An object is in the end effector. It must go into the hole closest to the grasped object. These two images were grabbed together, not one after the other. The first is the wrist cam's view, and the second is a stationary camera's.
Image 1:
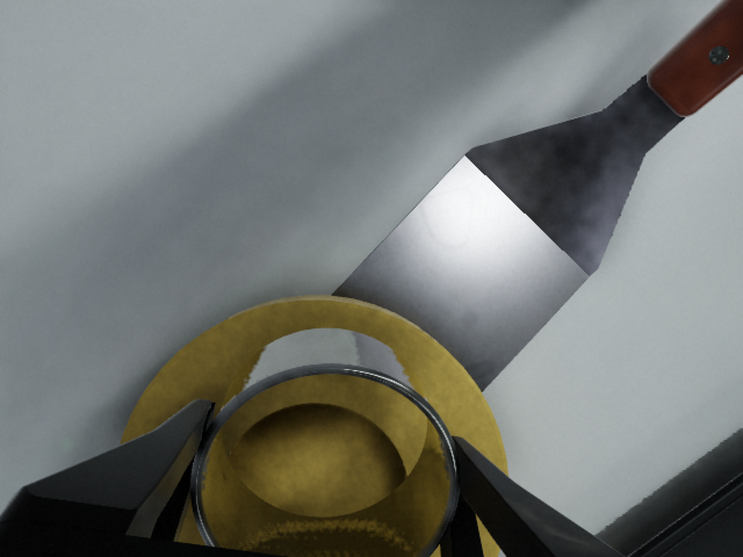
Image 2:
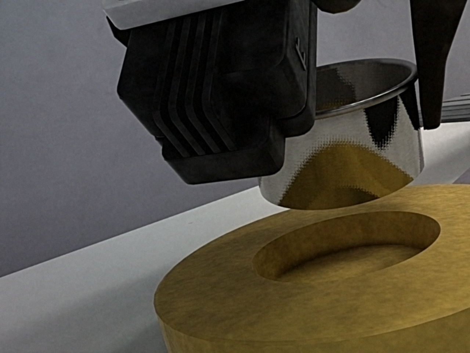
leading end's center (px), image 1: [326, 426]
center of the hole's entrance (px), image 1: [314, 497]
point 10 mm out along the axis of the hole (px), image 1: [313, 509]
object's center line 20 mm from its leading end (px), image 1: [327, 460]
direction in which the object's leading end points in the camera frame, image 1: [-0.09, -0.24, 0.97]
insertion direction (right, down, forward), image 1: [-0.06, -0.04, 1.00]
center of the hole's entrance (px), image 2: [342, 242]
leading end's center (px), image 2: [339, 171]
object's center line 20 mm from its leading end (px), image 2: [330, 124]
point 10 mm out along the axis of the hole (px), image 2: [335, 215]
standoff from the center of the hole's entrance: 19.3 mm
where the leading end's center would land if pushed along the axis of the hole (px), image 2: [349, 216]
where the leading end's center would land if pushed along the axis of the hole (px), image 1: [327, 411]
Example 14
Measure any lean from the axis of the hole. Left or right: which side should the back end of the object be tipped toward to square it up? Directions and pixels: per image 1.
Left
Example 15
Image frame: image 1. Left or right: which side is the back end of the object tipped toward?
Right
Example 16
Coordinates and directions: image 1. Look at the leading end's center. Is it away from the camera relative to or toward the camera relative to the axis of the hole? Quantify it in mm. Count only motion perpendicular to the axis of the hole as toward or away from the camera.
30.6 mm toward
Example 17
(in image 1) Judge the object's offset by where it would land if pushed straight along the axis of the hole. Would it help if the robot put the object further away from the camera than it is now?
Yes
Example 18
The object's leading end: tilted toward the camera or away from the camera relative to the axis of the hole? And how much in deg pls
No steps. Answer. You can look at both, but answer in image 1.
11° toward
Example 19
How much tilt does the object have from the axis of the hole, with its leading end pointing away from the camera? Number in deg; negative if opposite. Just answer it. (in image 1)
-11
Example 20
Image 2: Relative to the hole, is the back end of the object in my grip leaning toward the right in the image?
Yes
